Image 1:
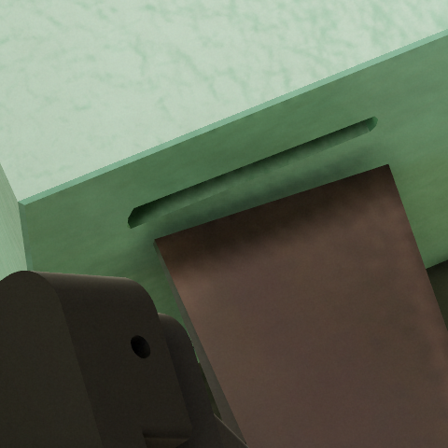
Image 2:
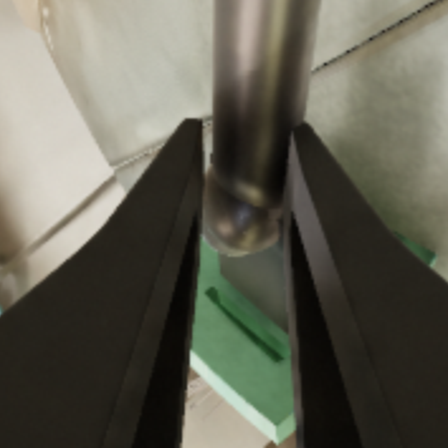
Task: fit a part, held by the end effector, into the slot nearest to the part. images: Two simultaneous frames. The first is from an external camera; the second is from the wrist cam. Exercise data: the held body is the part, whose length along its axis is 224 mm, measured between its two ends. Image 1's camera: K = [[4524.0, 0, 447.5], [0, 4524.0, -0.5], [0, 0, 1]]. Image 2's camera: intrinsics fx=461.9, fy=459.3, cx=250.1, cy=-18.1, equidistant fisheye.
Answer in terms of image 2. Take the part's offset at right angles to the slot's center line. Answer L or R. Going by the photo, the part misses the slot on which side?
R

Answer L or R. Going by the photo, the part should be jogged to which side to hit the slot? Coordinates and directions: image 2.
L

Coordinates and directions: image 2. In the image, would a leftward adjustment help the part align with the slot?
Yes

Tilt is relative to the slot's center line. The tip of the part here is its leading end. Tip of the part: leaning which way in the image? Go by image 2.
Left

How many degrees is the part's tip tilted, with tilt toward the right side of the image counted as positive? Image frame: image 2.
-5°

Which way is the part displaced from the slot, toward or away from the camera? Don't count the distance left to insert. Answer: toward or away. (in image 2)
away

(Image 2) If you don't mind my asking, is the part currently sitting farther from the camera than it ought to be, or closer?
farther

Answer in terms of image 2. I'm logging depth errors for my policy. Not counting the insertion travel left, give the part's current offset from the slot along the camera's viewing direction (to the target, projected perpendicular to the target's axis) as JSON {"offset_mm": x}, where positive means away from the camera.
{"offset_mm": 4.6}
